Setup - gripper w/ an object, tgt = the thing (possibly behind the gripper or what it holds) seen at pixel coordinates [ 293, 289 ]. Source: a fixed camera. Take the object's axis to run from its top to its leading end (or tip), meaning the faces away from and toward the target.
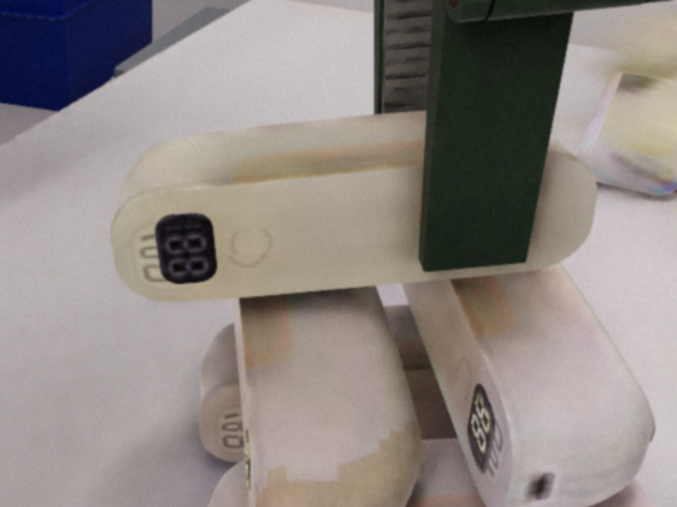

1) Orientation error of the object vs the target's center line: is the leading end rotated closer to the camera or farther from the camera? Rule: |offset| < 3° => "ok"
ok

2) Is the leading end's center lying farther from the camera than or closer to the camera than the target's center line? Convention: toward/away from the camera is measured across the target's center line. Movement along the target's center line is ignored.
Farther

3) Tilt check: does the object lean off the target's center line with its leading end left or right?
Right

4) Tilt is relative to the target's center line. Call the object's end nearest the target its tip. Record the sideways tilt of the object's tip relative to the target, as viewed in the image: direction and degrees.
Right, 3°
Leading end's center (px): (342, 255)
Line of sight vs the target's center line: 52°
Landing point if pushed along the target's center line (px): (340, 278)
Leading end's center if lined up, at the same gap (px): (293, 266)
